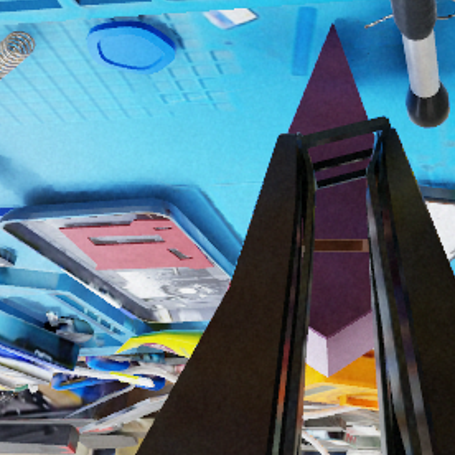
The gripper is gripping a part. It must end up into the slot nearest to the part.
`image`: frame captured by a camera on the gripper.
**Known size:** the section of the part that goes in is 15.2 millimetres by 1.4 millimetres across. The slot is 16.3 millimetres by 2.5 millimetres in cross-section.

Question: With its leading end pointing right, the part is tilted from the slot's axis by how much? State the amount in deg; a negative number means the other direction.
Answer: 0
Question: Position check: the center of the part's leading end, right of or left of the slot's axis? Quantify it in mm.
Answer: Right, 3.6 mm
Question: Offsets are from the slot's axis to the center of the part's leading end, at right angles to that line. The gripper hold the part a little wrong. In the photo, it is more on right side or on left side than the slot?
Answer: Right side
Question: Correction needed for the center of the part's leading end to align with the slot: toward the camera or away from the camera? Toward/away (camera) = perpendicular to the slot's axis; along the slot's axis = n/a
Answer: Toward
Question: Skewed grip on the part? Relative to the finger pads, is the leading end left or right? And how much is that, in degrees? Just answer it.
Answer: Right, 1 deg
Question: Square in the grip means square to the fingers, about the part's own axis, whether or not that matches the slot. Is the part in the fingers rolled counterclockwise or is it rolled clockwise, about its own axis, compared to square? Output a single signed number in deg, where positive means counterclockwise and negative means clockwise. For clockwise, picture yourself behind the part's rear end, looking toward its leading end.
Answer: 14
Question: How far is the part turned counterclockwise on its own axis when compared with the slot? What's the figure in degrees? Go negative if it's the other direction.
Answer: 15
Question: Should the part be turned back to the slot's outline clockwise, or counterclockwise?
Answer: clockwise
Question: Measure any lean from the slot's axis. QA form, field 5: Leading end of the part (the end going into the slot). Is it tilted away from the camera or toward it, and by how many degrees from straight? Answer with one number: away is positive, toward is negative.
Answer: 9°
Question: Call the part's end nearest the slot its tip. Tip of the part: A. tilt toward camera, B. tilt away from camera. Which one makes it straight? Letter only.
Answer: A
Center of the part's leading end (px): (344, 179)
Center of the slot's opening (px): (328, 245)
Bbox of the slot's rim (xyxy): [293, 239, 362, 250]
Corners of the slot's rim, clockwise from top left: (293, 239), (362, 240), (362, 250), (293, 250)
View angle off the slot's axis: 18 deg
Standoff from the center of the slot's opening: 32.0 mm
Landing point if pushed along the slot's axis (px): (343, 234)
